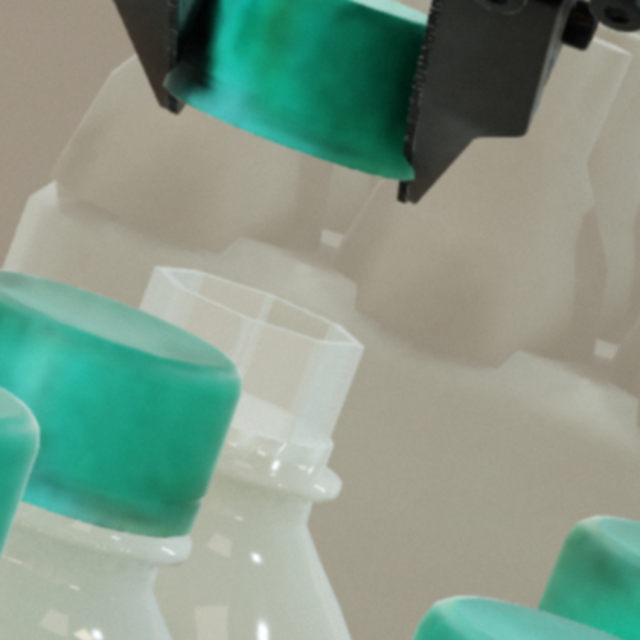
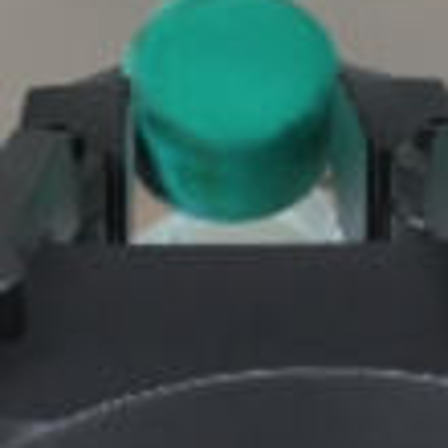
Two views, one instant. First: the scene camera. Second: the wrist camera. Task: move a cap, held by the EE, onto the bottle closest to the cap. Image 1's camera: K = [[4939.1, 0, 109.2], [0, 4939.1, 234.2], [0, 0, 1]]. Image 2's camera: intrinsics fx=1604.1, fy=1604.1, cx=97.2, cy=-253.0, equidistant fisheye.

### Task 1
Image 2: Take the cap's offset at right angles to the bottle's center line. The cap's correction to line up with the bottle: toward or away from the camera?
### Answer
Toward

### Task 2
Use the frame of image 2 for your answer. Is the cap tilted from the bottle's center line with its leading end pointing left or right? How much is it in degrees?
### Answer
0°

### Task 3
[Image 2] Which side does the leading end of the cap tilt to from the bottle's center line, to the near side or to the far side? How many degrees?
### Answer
0°
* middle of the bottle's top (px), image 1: (259, 306)
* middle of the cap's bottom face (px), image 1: (288, 134)
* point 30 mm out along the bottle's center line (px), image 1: (353, 60)
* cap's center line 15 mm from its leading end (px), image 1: (334, 11)
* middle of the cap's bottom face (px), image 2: (229, 134)
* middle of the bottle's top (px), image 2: (254, 220)
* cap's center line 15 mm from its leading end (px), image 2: (232, 75)
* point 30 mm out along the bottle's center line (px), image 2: (263, 112)
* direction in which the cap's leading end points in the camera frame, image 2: [0.04, 0.74, 0.67]
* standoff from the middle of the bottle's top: 19.1 mm
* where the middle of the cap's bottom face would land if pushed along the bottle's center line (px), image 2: (225, 202)
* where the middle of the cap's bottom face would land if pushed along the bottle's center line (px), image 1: (229, 289)

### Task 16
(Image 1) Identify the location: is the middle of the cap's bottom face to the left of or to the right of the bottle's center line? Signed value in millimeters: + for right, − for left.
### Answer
-3.9

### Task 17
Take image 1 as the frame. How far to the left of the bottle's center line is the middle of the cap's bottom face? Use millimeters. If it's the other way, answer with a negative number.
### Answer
3.9
